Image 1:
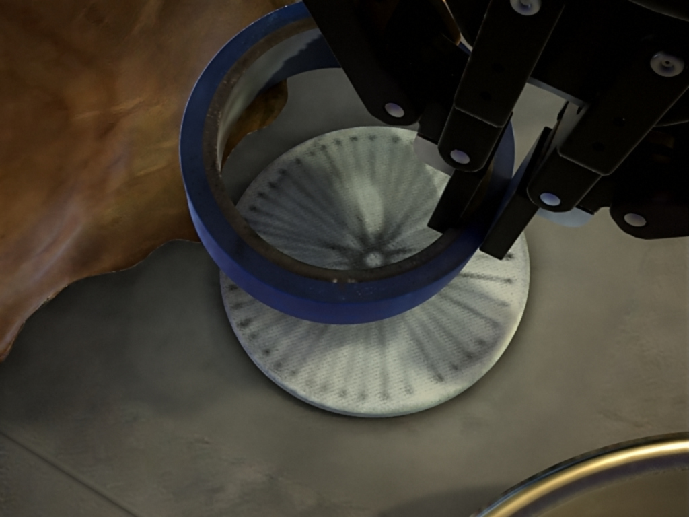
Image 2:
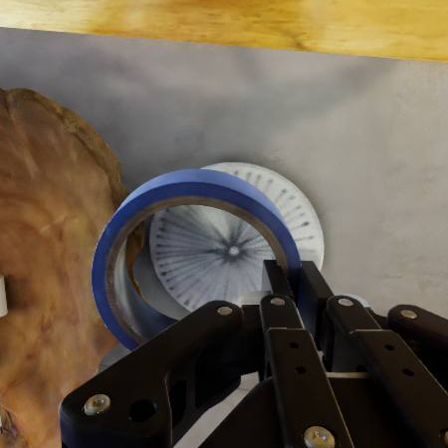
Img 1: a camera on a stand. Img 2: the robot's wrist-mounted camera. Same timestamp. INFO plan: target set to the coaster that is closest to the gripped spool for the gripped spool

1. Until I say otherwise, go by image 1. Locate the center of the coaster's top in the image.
(373, 259)

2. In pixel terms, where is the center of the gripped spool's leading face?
(342, 175)

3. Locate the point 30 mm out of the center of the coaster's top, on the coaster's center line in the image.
(373, 221)

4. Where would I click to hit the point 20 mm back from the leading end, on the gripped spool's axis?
(347, 146)

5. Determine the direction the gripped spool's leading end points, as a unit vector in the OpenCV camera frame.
[-0.08, 0.31, 0.95]

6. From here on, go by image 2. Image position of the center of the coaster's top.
(233, 250)

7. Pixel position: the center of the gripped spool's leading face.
(199, 260)

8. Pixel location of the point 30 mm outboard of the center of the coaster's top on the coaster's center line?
(228, 275)

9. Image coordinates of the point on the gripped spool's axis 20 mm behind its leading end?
(196, 280)

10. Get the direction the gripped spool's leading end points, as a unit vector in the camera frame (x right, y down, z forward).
[0.00, -0.30, 0.95]

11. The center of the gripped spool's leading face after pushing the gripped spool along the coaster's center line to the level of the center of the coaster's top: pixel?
(209, 235)

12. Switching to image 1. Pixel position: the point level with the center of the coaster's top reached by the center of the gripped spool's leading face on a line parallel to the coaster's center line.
(345, 220)

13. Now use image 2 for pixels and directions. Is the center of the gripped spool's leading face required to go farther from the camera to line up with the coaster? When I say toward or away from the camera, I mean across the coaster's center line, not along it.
Yes

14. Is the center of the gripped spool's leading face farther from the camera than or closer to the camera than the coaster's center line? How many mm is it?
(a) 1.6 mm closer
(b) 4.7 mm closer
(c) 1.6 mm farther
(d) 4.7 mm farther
b

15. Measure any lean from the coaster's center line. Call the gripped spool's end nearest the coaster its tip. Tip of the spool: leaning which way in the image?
Left

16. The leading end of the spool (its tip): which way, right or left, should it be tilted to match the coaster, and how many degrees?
Right, 7.2°
